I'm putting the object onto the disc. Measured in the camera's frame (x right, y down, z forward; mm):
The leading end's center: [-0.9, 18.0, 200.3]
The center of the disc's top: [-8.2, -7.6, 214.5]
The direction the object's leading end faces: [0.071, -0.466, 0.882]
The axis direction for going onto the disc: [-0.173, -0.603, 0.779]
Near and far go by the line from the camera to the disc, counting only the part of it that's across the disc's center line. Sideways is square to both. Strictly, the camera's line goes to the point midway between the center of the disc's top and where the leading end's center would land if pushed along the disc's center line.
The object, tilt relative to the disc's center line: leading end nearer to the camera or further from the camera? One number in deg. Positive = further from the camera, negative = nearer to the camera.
12
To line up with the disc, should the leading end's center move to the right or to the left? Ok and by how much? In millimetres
left, 0.5 mm
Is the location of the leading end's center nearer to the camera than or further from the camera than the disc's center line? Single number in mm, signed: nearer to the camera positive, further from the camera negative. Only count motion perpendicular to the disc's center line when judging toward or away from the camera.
-11.8
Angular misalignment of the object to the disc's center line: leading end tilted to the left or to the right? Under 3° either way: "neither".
right
